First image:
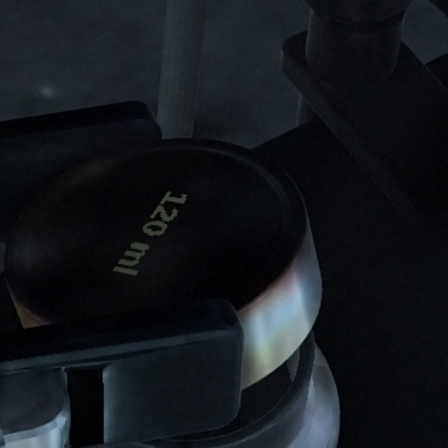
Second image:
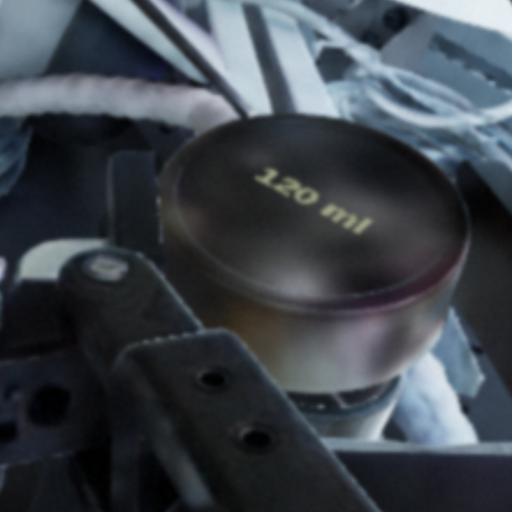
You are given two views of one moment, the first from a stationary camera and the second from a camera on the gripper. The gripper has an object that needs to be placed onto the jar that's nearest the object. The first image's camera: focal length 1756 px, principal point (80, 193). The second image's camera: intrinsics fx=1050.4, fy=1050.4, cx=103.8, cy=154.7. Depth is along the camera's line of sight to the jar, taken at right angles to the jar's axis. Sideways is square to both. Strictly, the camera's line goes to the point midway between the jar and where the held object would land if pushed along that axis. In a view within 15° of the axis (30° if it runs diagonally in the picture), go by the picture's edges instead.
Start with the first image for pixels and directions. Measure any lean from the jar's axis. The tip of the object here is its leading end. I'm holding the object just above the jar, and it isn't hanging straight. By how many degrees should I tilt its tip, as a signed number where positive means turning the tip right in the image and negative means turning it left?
-14.5°
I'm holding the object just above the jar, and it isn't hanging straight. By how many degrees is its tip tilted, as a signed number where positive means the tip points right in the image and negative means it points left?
14.5°
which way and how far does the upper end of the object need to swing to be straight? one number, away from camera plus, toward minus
-10.1°
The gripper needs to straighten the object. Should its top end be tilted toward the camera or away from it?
toward
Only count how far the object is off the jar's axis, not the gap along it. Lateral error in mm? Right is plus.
-0.7 mm
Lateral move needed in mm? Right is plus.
0.7 mm
